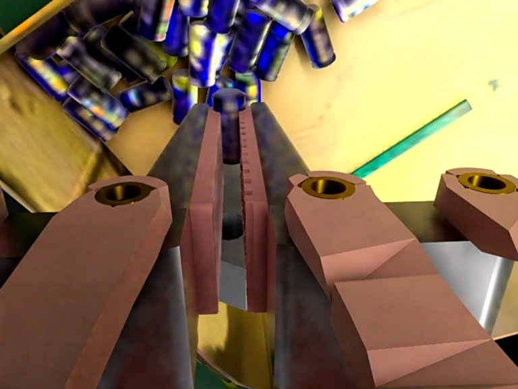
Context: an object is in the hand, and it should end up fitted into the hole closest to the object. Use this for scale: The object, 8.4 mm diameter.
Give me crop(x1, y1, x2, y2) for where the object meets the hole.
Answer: crop(110, 70, 320, 280)
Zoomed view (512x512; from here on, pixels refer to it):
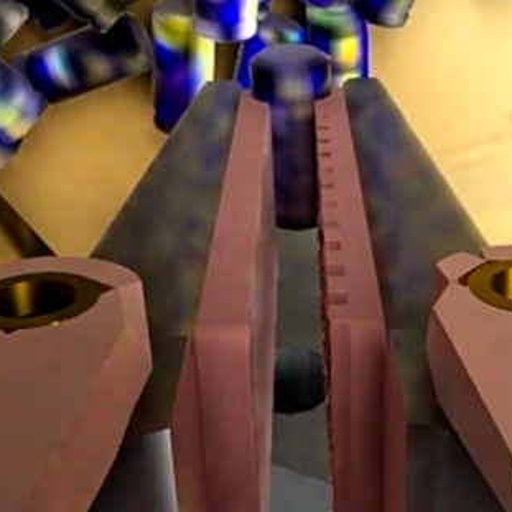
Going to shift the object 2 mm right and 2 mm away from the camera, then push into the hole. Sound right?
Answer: No. That move goes the wrong way. Swing the object's tail end 10 degrees towards the camera, pivoting on its leading end. Shift the object 2 mm left and 2 mm away from the camera. Then push it straight in.
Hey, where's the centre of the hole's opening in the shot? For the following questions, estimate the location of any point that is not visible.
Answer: (289, 379)
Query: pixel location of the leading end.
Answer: (297, 216)
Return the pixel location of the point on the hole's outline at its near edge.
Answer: (290, 414)
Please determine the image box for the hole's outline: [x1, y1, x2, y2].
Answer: [242, 346, 335, 413]
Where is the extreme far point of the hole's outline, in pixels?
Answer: (288, 346)
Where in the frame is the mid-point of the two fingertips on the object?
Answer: (295, 180)
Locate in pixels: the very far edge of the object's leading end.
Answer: (296, 199)
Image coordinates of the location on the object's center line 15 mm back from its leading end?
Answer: (291, 85)
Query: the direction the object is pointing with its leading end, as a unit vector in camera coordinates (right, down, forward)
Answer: [0.01, 0.85, 0.53]
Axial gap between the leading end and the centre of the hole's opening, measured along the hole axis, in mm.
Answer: 27 mm
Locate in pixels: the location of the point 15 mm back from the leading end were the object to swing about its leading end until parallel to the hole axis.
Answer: (293, 97)
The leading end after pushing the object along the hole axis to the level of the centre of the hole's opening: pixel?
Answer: (304, 387)
